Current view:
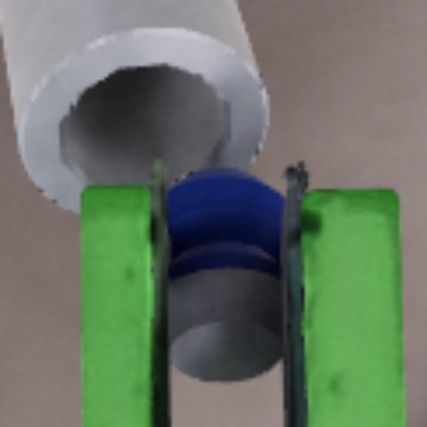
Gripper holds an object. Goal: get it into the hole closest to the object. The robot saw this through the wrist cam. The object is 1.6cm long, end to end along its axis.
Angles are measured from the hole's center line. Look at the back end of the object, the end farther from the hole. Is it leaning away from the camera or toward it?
Away

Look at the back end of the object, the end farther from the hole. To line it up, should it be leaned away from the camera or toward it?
Toward it

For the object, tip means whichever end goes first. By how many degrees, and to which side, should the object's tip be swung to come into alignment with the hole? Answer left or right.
10 degrees, left

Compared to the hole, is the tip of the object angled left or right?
Right.

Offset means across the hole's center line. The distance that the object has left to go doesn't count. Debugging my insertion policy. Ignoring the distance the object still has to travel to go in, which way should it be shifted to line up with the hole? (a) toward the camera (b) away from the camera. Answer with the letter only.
a

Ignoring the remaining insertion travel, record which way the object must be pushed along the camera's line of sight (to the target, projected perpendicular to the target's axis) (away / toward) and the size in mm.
Toward, 8.0 mm

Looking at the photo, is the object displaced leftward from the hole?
No
